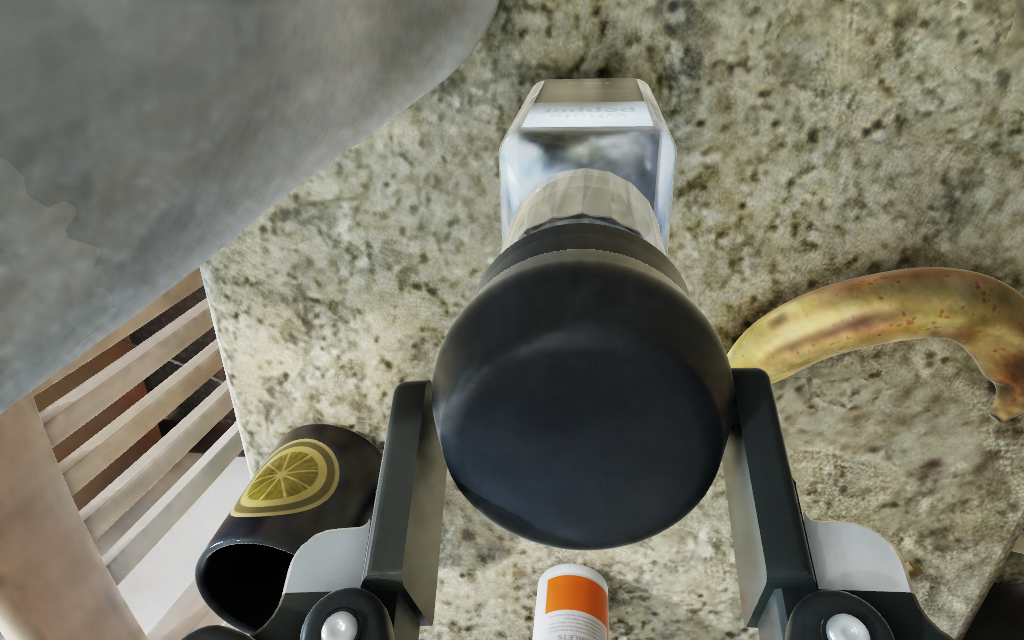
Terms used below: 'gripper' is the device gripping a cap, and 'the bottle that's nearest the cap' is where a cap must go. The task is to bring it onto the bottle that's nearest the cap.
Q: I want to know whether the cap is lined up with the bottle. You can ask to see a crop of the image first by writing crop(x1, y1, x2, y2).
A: crop(350, 60, 840, 550)
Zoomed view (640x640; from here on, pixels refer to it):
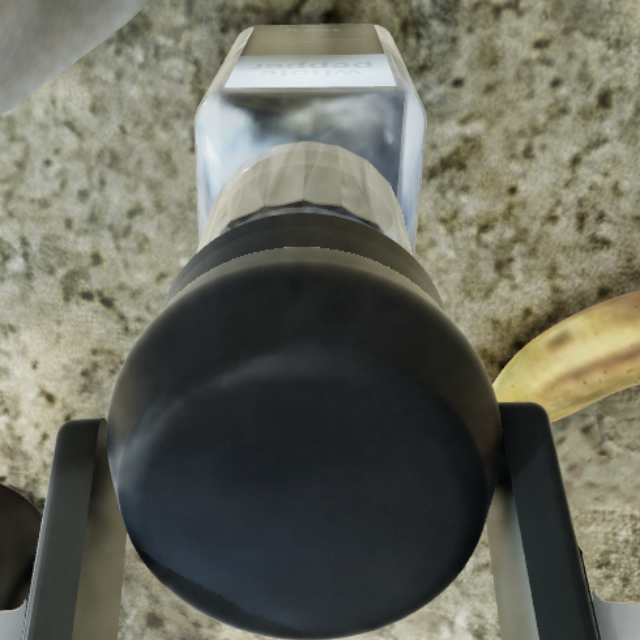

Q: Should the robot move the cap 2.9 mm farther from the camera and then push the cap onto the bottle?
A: Yes. It's already straight, so go ahead.

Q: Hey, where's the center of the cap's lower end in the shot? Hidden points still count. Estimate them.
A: [300, 350]

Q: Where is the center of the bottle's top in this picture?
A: [300, 316]

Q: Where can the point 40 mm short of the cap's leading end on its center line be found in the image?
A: [298, 504]

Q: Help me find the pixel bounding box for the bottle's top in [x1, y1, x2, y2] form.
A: [186, 206, 417, 413]

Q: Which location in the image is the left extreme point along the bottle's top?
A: [185, 310]

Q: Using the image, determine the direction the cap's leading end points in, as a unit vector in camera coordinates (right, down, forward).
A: [0.10, -0.46, 0.88]

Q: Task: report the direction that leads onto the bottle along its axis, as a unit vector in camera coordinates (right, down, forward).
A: [0.12, -0.48, 0.87]

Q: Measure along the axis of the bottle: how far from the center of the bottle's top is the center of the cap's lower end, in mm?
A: 18.2 mm

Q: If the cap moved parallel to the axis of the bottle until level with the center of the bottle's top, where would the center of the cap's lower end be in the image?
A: [303, 302]

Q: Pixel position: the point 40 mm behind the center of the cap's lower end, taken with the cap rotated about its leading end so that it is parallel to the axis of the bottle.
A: [292, 508]
